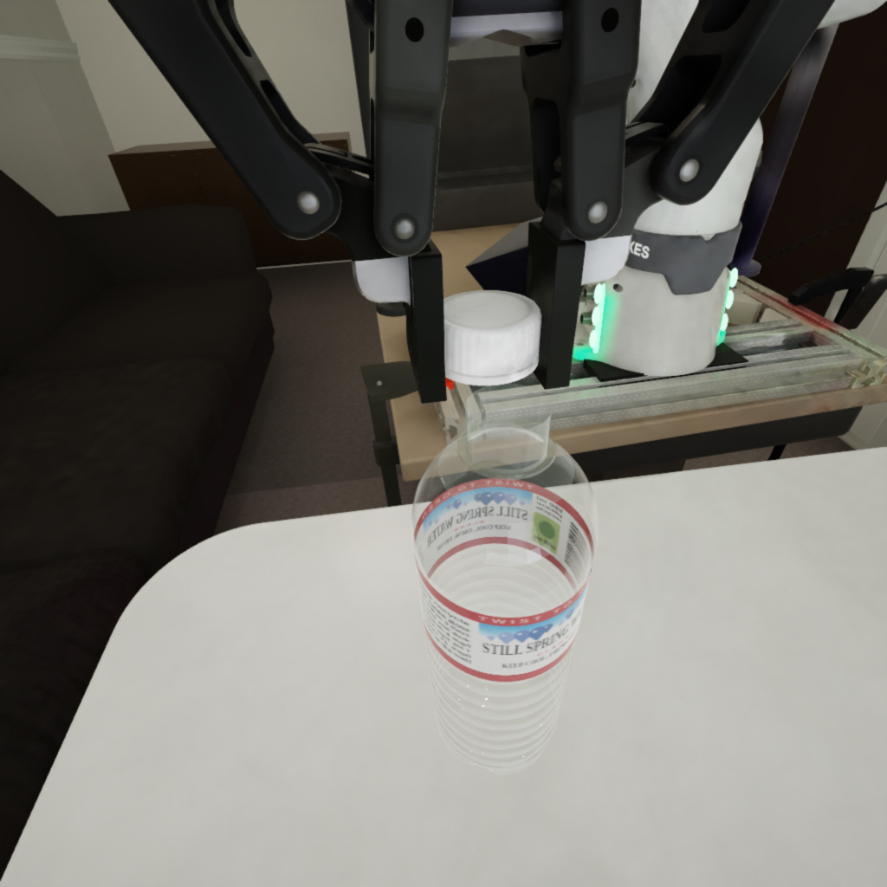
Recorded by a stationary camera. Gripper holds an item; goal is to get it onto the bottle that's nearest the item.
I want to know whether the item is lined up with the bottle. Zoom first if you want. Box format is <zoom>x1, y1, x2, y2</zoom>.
<zoom>310, 230, 590, 510</zoom>
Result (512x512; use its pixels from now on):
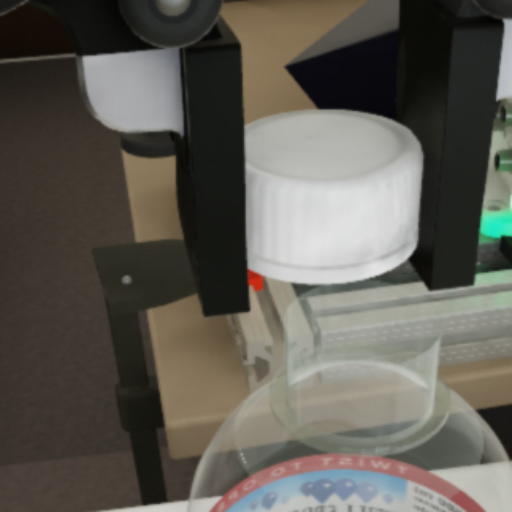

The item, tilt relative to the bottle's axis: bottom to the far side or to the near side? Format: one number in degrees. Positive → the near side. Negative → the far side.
0

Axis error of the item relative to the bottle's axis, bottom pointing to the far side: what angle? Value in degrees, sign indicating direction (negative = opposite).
0

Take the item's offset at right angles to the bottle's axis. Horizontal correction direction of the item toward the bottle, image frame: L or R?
R

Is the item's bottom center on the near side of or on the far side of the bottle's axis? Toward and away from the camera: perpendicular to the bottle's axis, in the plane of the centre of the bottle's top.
far side

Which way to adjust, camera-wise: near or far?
Near.
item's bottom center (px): (321, 235)
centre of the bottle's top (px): (359, 390)
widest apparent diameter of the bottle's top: 181 px
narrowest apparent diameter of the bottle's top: 111 px
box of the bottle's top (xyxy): [269, 338, 450, 450]
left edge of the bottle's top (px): (268, 387)
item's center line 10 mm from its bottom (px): (322, 173)
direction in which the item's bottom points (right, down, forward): [0.04, 0.78, 0.62]
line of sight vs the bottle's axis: 52°
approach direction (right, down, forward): [0.04, 0.79, 0.61]
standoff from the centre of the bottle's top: 26.4 mm
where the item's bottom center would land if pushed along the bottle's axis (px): (320, 375)
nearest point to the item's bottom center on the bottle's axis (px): (365, 247)
